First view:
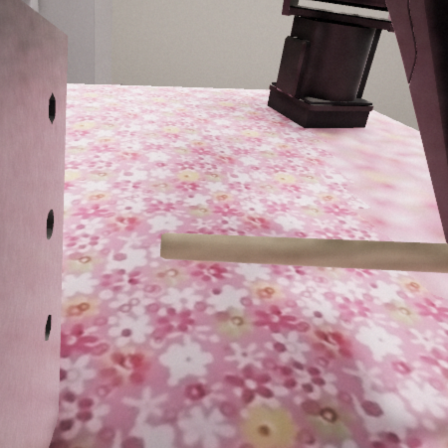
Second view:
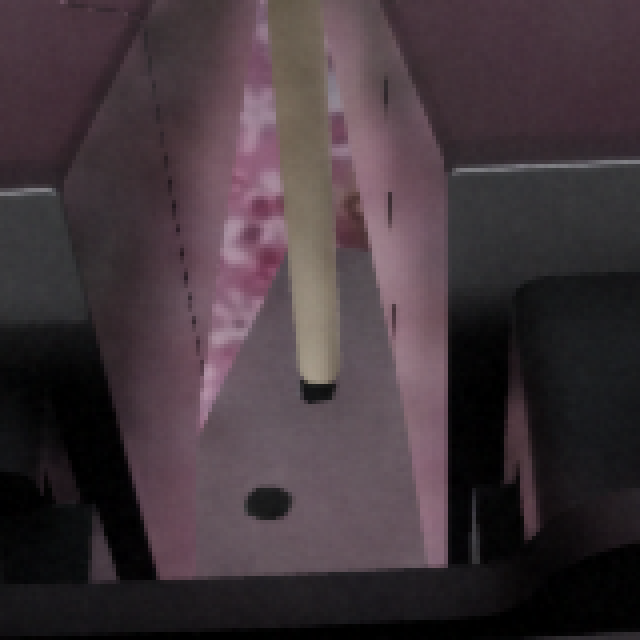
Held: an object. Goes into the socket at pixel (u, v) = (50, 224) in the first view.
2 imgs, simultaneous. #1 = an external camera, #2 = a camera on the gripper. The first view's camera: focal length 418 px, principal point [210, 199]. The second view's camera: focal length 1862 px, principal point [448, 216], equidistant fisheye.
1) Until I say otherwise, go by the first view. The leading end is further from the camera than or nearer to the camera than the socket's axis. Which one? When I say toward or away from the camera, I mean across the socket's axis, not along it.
Nearer
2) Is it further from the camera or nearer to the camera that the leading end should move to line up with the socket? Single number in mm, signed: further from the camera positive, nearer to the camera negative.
7
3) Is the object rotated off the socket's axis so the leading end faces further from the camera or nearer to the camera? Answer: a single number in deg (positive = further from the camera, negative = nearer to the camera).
1
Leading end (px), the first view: [160, 245]
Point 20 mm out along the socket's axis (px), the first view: [161, 230]
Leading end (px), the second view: [320, 373]
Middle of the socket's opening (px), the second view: [268, 503]
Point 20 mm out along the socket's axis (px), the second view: [252, 365]
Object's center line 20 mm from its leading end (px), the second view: [309, 217]
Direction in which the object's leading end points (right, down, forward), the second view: [0.01, 0.82, 0.57]
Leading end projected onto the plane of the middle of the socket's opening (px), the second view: [332, 510]
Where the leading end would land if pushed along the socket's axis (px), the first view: [39, 239]
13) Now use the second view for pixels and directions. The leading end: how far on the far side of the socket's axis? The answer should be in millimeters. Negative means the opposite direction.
-2
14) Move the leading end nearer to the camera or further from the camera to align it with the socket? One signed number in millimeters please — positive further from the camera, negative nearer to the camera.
2
